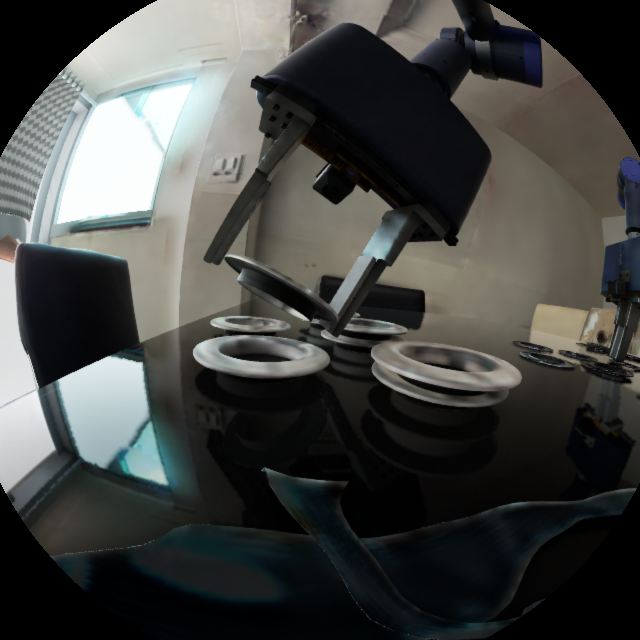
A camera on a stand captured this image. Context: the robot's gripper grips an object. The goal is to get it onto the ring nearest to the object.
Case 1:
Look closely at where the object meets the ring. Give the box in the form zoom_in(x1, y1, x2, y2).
zoom_in(150, 210, 400, 460)
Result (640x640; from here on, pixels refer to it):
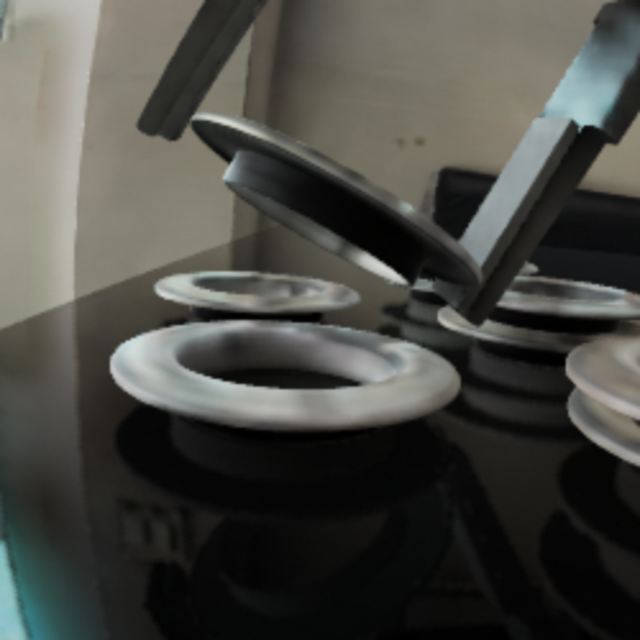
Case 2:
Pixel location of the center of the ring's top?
(286, 351)
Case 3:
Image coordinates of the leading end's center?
(316, 235)
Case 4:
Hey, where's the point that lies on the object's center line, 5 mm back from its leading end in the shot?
(328, 213)
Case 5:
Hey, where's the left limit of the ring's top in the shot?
(122, 339)
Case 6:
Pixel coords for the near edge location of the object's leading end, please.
(326, 228)
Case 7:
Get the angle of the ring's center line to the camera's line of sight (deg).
76
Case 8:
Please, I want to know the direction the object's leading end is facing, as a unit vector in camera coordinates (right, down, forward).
[-0.47, 0.88, -0.11]
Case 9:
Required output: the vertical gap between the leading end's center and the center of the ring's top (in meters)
0.0216
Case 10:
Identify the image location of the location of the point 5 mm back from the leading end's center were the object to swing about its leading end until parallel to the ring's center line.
(318, 210)
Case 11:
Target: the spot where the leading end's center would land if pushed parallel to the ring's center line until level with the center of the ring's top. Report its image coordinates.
(309, 341)
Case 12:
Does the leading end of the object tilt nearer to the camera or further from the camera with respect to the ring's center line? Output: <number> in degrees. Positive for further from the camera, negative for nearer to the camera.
-9
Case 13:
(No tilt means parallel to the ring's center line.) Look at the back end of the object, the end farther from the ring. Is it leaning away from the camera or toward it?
Away
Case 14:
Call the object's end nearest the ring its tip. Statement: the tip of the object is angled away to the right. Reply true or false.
false
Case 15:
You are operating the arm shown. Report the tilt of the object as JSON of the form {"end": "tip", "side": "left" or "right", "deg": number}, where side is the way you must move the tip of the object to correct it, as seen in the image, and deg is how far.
{"end": "tip", "side": "right", "deg": 25}
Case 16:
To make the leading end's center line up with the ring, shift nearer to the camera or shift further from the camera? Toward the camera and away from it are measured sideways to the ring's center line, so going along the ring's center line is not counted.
Nearer
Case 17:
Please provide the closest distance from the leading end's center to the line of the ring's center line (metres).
0.0102
